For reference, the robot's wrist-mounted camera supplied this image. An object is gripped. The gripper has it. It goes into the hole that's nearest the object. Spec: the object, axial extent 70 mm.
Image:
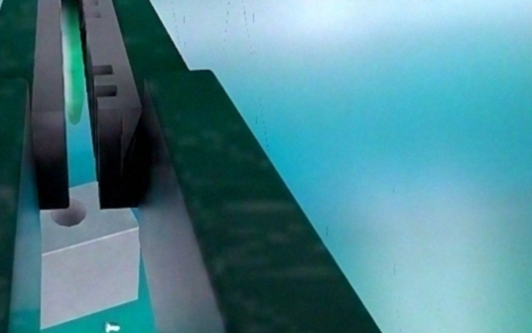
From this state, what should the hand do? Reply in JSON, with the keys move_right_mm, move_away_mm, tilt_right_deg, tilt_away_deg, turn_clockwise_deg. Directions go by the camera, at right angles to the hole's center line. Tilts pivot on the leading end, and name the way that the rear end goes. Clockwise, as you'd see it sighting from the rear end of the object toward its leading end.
{"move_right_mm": -2.7, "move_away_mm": 0.7, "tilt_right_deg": 0, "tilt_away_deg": 8, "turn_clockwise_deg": 0}
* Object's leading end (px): (74, 127)
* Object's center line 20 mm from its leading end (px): (72, 60)
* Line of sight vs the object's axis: 44 degrees
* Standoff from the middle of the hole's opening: 28.2 mm
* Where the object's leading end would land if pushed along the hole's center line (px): (78, 213)
